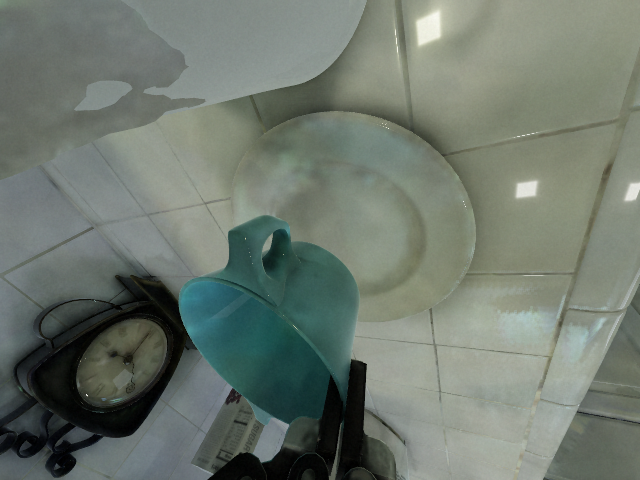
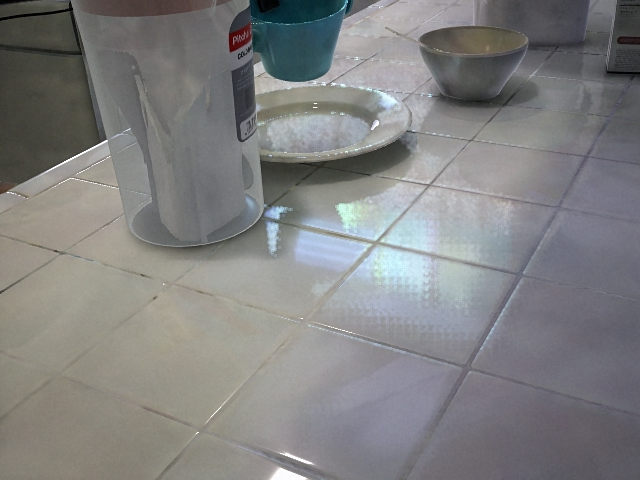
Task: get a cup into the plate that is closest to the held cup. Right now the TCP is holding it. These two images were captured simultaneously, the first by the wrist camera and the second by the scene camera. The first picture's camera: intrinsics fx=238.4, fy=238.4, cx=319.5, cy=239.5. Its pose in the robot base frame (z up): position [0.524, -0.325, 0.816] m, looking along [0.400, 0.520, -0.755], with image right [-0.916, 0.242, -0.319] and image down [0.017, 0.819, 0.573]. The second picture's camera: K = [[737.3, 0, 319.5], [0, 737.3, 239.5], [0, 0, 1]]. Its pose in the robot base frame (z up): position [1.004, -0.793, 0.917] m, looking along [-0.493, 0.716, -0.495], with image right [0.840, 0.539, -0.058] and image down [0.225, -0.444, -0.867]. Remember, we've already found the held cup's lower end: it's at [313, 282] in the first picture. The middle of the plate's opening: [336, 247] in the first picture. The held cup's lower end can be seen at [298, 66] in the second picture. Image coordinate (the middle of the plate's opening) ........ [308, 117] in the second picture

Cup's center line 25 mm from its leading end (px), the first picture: [294, 307]
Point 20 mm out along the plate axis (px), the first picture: [330, 261]
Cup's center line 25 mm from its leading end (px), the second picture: [297, 42]
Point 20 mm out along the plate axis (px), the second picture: [307, 98]
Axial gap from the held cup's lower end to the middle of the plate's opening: 55.1 mm
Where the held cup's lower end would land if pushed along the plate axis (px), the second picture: [302, 120]
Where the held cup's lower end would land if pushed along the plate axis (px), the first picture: [335, 237]
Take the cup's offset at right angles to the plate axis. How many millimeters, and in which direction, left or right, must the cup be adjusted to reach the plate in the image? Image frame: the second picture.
6.6 mm, right
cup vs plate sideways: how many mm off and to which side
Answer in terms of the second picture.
6.6 mm, left
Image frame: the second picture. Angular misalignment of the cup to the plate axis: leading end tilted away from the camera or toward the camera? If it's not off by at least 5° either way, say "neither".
Away
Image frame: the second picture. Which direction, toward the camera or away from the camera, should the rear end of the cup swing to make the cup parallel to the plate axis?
Away
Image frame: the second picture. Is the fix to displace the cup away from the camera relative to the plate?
Yes
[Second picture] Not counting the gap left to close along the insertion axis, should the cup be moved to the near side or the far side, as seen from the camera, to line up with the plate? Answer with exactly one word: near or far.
far
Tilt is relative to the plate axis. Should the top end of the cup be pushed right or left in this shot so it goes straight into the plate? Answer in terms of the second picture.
Left.
